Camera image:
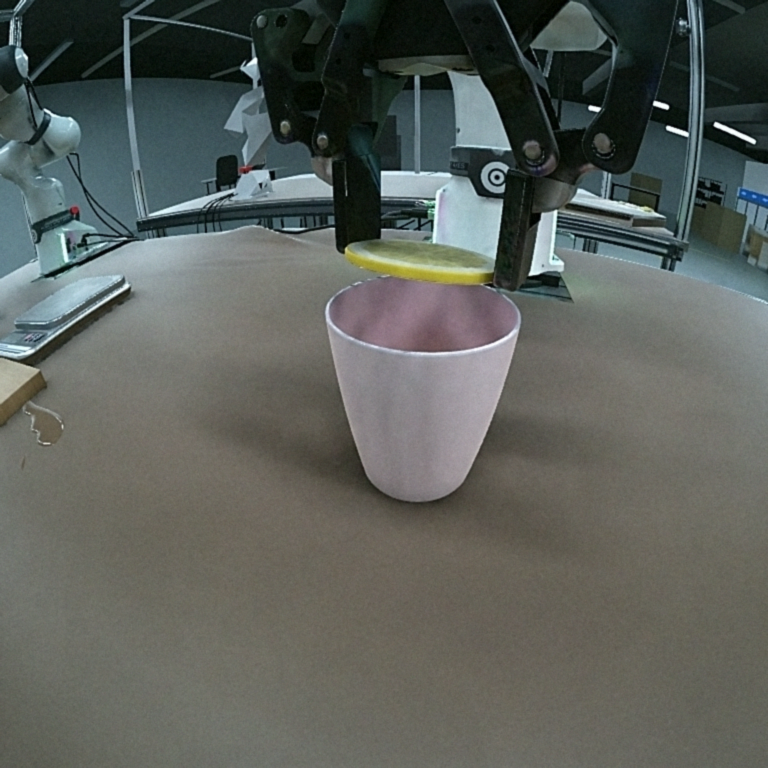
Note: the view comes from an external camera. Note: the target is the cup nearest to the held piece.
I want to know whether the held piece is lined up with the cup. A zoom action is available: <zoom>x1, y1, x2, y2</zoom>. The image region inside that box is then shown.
<zoom>240, 100, 610, 470</zoom>
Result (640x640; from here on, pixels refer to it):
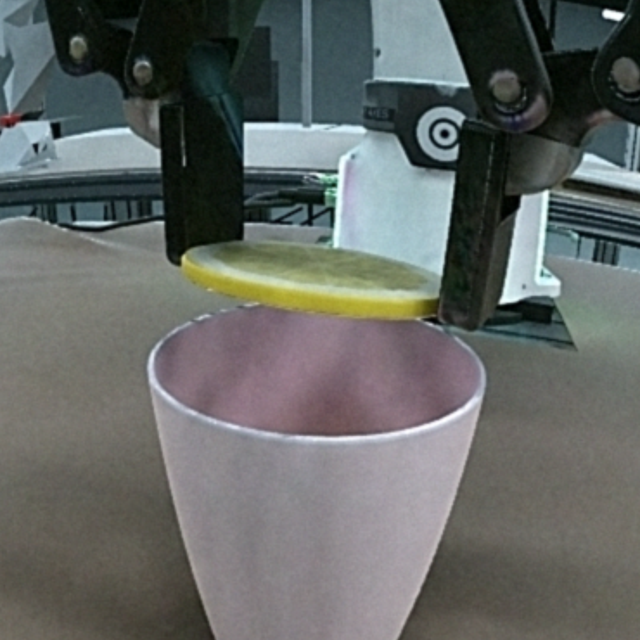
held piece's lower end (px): (318, 281)
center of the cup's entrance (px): (317, 353)
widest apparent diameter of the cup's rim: 326 px
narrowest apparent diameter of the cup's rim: 134 px
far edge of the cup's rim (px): (318, 301)
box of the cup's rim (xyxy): [154, 301, 480, 436]
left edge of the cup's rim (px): (156, 350)
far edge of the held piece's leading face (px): (318, 258)
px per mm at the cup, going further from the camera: 1.8
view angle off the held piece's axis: 79°
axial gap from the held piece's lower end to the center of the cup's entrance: 16.5 mm
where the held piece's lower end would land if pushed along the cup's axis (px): (316, 352)

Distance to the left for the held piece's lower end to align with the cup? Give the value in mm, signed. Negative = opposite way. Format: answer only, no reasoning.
-0.2

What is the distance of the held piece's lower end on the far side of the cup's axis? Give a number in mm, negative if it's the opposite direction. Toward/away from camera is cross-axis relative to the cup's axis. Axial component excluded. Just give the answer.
0.7

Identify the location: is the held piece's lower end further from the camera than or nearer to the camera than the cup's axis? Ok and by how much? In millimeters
further, 0.7 mm

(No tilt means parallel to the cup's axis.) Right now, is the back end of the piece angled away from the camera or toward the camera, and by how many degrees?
Away from the camera, 5 degrees

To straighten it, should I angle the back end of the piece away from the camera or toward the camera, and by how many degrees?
Toward the camera, 5 degrees

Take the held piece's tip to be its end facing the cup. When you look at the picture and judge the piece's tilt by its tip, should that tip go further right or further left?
The tip should go further right.

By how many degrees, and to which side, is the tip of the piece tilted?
5° to the left
